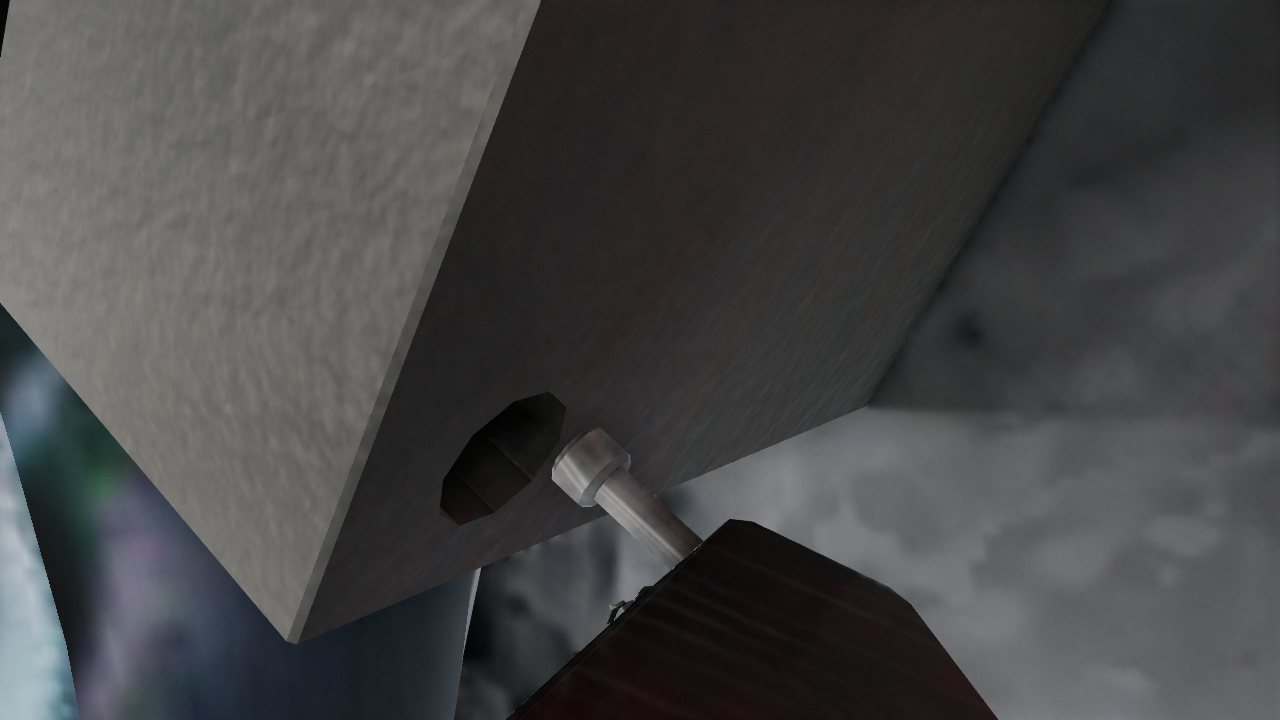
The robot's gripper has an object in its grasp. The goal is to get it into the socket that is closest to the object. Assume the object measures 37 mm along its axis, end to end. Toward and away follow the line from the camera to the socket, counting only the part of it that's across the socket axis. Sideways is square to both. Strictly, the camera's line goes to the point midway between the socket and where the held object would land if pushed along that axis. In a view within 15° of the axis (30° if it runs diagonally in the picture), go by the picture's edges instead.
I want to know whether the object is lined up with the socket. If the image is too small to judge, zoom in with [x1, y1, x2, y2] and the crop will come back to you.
[370, 210, 740, 580]
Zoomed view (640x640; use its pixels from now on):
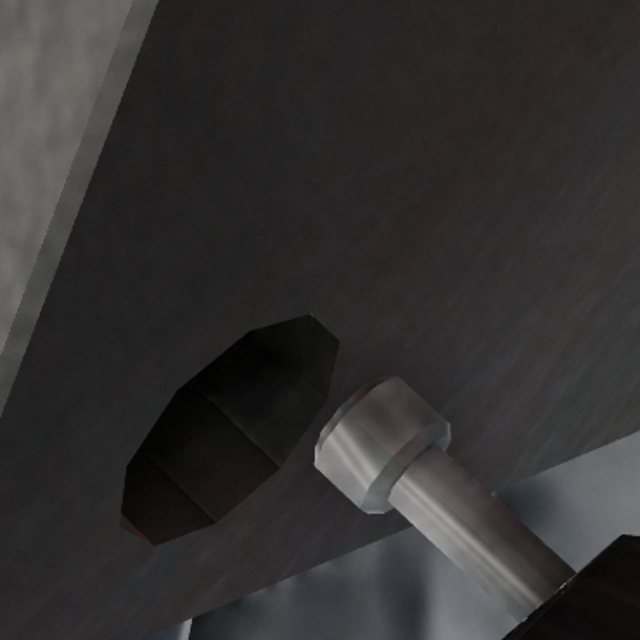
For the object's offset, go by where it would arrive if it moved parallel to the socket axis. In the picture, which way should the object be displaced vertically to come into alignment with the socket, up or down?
Down
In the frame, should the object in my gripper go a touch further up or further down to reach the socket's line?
down
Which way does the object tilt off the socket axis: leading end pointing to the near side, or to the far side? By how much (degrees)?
8° to the near side
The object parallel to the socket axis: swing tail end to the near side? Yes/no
Yes
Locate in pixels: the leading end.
(351, 415)
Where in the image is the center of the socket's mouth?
(231, 431)
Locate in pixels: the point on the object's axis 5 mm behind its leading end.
(457, 514)
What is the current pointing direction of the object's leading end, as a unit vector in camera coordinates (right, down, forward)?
[-0.72, -0.63, 0.28]
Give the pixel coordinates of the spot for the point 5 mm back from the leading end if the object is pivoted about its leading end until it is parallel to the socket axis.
(453, 510)
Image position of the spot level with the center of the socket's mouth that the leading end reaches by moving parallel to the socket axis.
(293, 362)
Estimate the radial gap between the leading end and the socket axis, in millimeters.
3
